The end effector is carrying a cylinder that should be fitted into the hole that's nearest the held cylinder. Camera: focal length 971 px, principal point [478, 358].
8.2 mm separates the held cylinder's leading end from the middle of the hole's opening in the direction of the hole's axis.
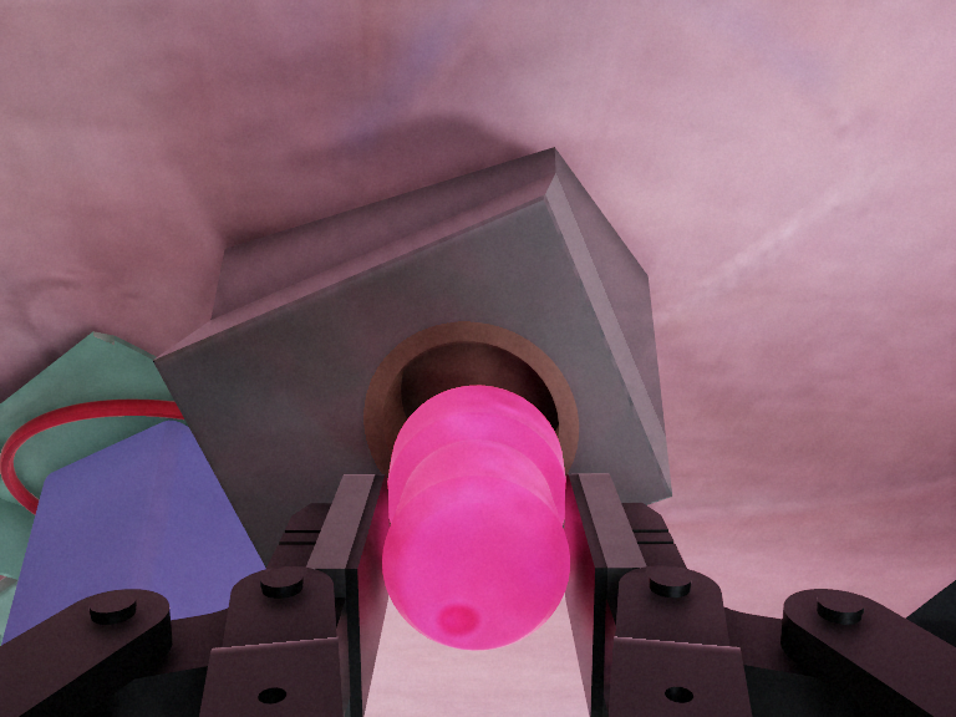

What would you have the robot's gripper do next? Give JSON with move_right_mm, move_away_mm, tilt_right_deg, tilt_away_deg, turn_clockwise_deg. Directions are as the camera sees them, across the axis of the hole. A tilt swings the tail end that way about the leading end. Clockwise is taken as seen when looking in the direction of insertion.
{"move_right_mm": -3.9, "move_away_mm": -3.4, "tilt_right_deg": -6, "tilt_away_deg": 7, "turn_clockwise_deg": 0}
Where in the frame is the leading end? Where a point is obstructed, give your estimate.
[477, 464]
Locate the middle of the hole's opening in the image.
[469, 426]
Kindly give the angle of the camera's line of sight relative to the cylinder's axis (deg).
20°
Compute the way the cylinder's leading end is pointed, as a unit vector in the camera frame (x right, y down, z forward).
[0.00, -0.24, 0.97]
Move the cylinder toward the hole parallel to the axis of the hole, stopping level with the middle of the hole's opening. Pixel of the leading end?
[482, 447]
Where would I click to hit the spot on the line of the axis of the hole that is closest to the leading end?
[463, 442]
